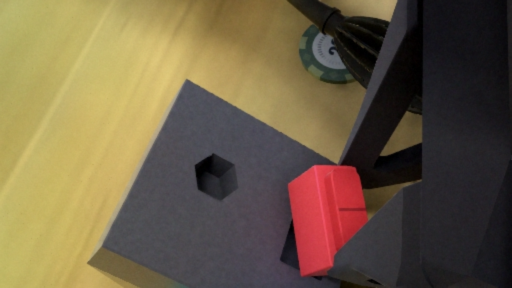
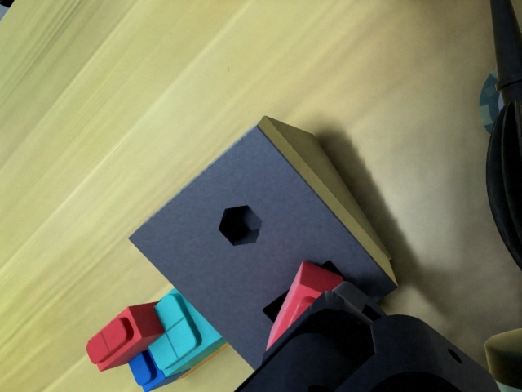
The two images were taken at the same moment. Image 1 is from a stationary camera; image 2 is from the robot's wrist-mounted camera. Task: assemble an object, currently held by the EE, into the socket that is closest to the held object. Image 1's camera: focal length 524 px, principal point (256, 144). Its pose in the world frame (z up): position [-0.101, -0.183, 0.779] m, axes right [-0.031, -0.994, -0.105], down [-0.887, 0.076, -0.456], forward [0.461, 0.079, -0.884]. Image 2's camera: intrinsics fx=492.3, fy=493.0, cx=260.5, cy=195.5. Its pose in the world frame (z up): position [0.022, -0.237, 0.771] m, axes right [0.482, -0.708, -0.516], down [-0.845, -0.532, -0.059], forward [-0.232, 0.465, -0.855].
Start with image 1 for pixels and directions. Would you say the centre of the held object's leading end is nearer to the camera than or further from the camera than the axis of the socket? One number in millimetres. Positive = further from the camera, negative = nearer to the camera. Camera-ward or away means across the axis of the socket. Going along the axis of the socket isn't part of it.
-1
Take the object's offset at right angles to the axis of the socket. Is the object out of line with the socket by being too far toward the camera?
Yes
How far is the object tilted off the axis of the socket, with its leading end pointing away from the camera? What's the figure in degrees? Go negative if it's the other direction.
3
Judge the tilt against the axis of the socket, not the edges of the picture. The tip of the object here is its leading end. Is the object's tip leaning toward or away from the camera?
It's leaning away from the camera.
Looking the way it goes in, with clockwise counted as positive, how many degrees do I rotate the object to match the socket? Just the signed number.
+27
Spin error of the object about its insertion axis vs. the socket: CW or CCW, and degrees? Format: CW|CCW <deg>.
CCW 27
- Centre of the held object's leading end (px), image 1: (314, 228)
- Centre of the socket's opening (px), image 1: (312, 227)
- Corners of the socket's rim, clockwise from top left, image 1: (305, 176), (342, 197), (321, 281), (279, 260)
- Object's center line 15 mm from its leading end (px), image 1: (337, 216)
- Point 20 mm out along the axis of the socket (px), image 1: (346, 211)
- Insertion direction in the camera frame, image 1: [-0.43, 0.37, 0.82]
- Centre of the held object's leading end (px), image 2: (306, 304)
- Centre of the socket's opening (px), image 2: (309, 301)
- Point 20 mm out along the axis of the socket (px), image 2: (308, 330)
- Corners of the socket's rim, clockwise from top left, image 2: (261, 309), (329, 259), (358, 292), (290, 340)
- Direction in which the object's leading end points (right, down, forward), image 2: [0.15, -0.26, 0.95]
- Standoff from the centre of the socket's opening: 2 mm
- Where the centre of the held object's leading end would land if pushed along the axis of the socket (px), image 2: (306, 302)
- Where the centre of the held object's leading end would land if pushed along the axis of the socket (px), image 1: (311, 229)
